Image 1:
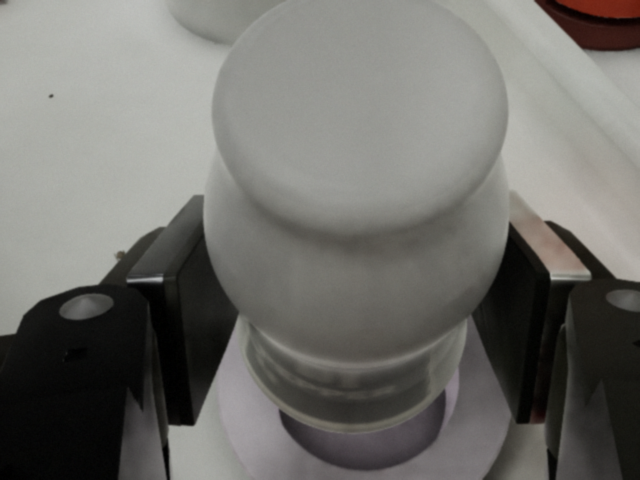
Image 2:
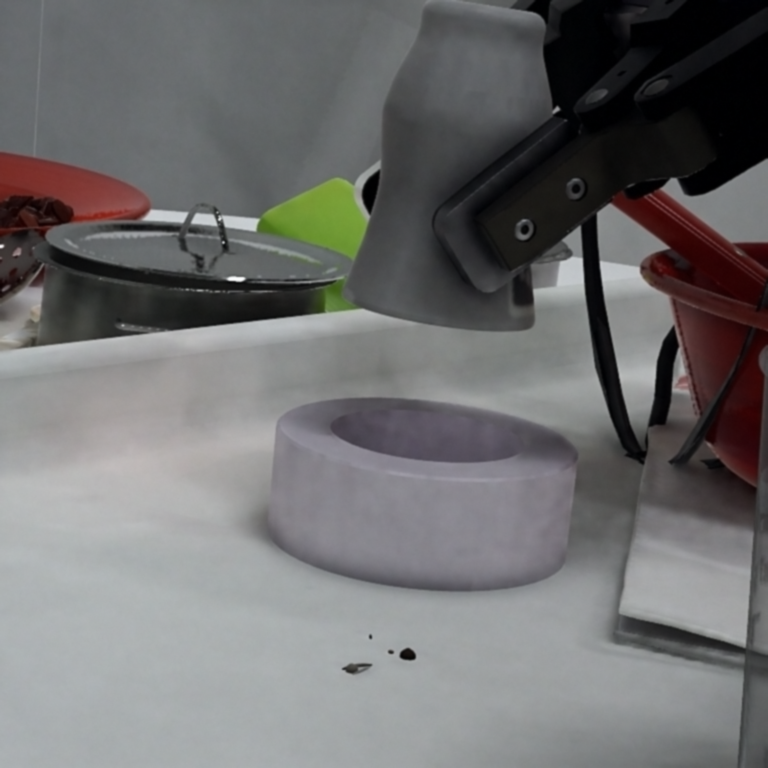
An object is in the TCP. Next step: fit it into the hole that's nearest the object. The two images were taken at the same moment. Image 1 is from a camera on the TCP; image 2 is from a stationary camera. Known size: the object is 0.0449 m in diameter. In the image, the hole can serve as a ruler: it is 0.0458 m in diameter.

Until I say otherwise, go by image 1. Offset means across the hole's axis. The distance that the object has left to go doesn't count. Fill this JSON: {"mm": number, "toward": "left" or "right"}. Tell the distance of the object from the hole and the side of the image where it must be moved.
{"mm": 3.0, "toward": "right"}
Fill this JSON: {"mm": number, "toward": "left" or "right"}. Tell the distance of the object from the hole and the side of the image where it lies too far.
{"mm": 3.0, "toward": "left"}
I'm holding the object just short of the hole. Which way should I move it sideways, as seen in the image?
Right.
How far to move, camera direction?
1.9 mm toward the camera.
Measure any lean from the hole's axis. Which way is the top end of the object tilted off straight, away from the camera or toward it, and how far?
Toward the camera, 4 degrees
